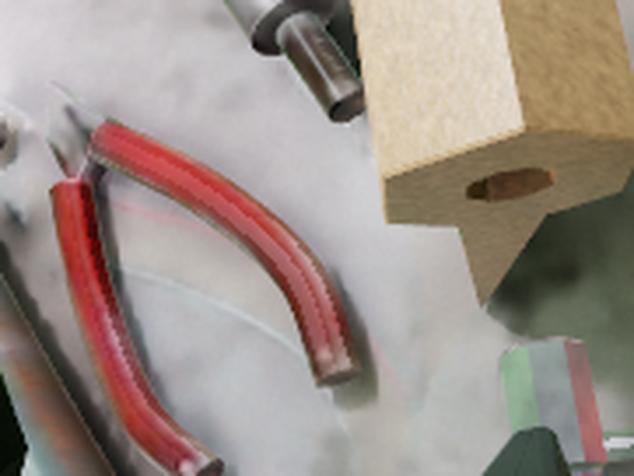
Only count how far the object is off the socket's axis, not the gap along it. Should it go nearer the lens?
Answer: No
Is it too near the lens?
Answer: Yes
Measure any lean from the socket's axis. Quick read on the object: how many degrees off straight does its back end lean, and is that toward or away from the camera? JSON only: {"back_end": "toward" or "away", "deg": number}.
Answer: {"back_end": "toward", "deg": 4.2}
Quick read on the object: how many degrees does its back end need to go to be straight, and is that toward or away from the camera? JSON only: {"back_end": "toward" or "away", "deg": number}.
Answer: {"back_end": "away", "deg": 4.2}
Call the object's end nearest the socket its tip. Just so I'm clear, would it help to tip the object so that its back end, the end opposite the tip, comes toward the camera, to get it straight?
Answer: No
